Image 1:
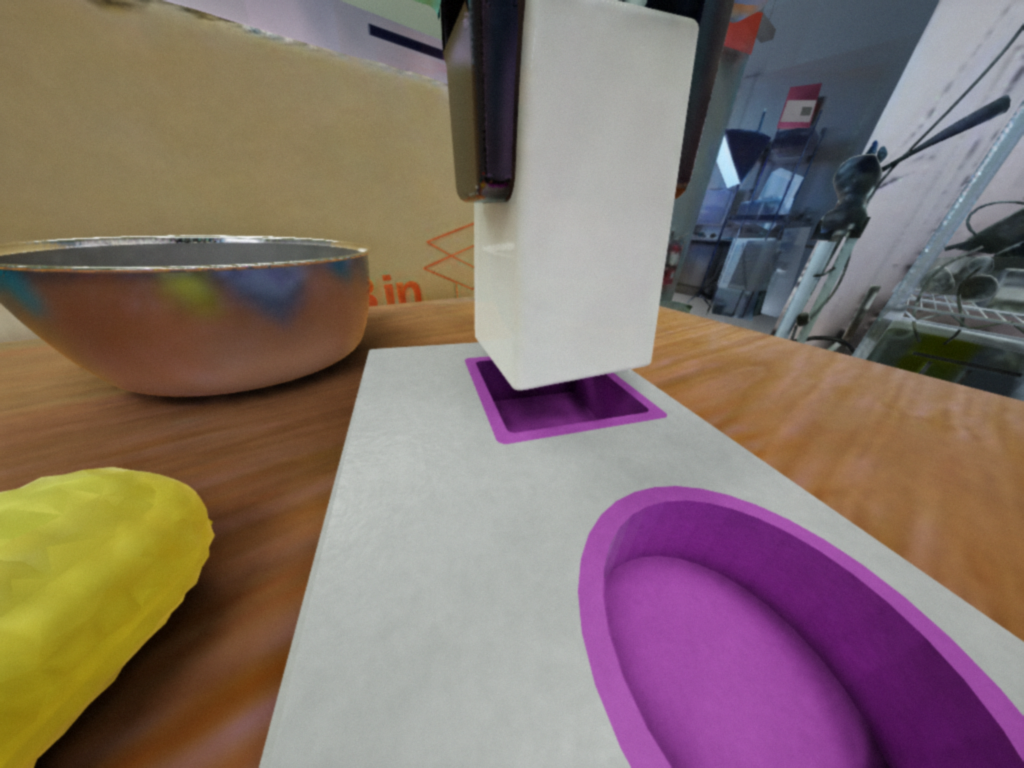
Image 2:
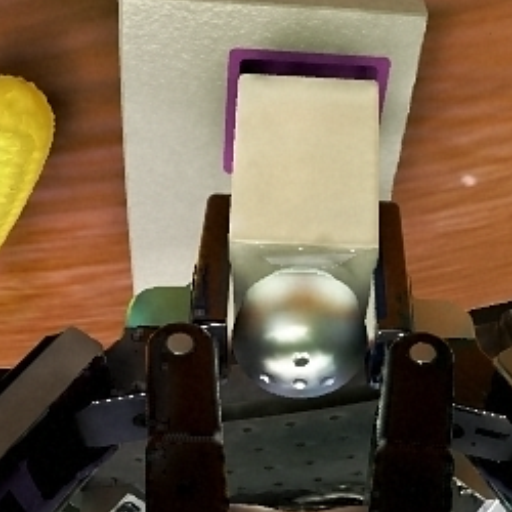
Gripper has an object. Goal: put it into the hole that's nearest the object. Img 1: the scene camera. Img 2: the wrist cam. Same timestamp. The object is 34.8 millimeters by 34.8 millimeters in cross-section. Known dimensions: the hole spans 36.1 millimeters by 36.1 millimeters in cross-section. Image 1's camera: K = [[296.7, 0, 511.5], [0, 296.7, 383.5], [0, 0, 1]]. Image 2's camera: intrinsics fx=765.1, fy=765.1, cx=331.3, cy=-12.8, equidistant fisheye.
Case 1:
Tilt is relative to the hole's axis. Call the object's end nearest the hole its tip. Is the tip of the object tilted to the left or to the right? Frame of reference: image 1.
The tip is tilted to the right.

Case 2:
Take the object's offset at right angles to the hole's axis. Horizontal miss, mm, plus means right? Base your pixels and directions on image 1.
-1.0 mm

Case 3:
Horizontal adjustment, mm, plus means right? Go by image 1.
1.0 mm

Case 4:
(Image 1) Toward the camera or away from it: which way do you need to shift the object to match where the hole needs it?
Toward

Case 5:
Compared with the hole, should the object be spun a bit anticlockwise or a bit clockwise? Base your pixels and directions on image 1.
clockwise

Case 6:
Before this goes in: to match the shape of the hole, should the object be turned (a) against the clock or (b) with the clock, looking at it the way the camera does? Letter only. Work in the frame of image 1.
b

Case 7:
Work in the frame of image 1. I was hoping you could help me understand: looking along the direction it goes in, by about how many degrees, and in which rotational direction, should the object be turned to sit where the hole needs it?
3° clockwise
